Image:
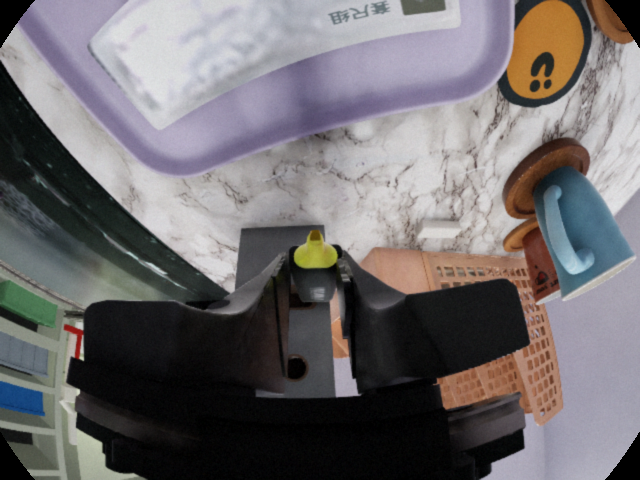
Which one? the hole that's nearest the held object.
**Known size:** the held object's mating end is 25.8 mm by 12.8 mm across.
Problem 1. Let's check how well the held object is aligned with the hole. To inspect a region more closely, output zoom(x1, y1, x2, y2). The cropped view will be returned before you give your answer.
zoom(250, 190, 400, 340)
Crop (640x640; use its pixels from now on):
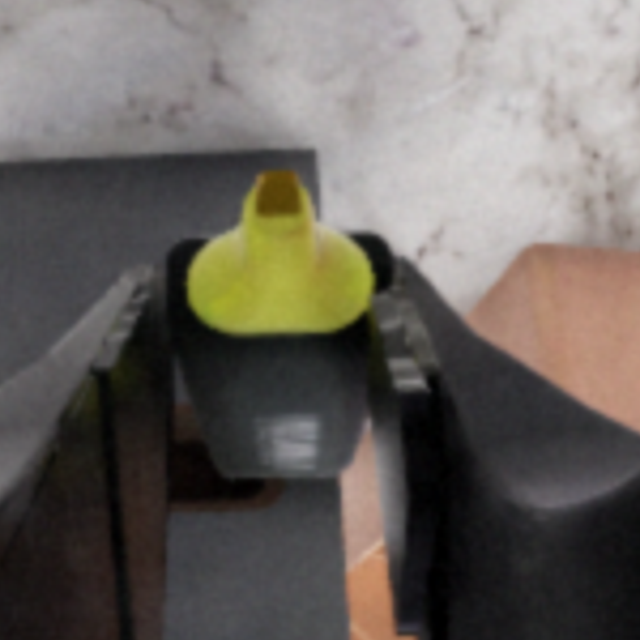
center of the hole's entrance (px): (181, 457)
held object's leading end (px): (283, 446)
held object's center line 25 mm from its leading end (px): (282, 405)
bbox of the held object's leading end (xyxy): [216, 413, 351, 480]
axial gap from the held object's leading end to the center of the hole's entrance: 0.3 mm
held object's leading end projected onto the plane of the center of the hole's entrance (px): (283, 447)
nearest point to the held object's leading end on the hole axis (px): (181, 456)

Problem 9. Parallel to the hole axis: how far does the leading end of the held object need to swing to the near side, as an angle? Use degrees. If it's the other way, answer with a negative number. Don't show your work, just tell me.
+3

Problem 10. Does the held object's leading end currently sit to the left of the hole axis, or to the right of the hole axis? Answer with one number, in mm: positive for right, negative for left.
+18.6

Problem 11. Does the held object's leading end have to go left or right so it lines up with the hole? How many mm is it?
left, 18.6 mm
